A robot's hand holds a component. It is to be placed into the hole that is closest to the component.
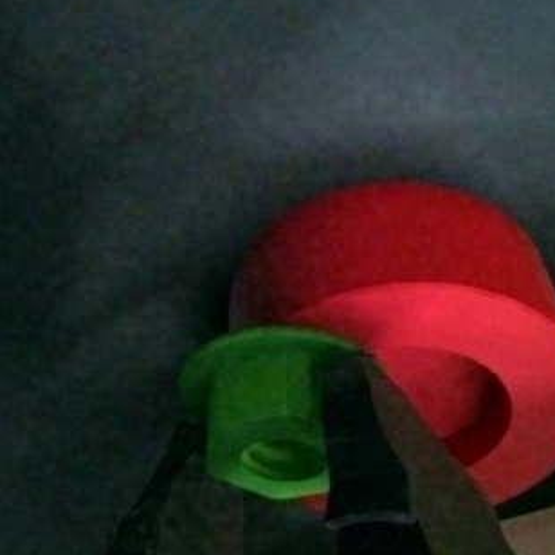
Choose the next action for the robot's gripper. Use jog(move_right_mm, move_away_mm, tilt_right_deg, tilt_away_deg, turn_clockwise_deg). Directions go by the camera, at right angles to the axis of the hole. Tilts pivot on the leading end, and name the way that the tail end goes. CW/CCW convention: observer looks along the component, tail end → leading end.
jog(19.3, 14.0, 2, -9, 0)
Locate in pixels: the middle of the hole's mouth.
(404, 419)
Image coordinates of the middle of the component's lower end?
(284, 385)
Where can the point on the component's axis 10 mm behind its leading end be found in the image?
(284, 441)
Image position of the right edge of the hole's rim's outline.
(512, 413)
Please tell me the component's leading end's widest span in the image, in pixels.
211
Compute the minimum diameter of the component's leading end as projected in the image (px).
116
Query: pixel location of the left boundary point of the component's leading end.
(181, 387)
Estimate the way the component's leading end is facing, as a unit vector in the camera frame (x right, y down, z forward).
[0.08, -0.67, 0.73]
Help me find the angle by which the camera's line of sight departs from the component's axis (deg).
58
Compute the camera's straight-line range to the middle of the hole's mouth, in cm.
15.0 cm
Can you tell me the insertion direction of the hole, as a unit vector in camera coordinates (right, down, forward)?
[0.06, -0.55, 0.83]
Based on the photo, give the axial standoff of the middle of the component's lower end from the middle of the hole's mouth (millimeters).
3
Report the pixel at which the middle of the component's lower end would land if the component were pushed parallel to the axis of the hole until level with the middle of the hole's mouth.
(283, 371)
